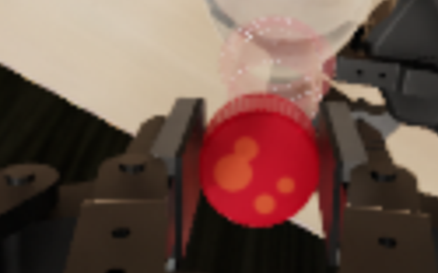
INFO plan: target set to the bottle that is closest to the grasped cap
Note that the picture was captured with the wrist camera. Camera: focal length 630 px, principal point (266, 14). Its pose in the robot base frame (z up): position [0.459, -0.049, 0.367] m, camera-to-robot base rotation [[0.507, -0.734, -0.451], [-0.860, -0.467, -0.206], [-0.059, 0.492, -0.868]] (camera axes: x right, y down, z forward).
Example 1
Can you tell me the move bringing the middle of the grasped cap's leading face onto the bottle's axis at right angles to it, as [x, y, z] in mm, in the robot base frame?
[9.1, 2.0, 0.0]

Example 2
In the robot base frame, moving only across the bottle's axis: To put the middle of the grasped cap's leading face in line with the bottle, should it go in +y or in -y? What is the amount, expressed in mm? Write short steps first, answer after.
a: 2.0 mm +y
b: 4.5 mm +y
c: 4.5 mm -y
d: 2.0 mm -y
Move right ≈ 2.3 mm, along [0.45, -0.90, 0.00]
Move away from the camera ≈ -9.0 mm, along [-0.90, -0.45, 0.00]
y: 2.3 × -0.9 + -9.0 × -0.45 = 2.0 mm
So: a

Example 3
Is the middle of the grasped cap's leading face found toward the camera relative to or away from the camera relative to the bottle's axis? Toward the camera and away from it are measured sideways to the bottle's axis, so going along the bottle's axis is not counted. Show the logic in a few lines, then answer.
Leading end at (260, 147), bottle at (273, 99)
Gap along the axis ≈ 8.8 mm
Pushed straight on, it lands at (262, 125)
Its miss has a component of 26.9 px away from the camera
Scale that way ≈ 2.98 px/mm
Offset = 26.9 / 2.98 = 9.0 mm
So: away

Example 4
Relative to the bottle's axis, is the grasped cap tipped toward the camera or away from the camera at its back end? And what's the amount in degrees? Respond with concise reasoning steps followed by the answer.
Leading end at (260, 147)
10 mm back along its center line: (259, 161)
If it were straight, that would be at (257, 175)
The difference has a component of 11.4 px toward the camera
At about 3.08 px/mm, that's 11.4 / 3.08 = 3.7 mm
Its back end leans asin(3.7 / 10) = 22° that way, so its leading end points away from the camera
So: 22° toward

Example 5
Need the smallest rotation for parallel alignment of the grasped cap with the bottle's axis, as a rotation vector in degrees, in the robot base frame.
[8, -20, 0]
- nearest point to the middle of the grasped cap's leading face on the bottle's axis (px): (271, 120)
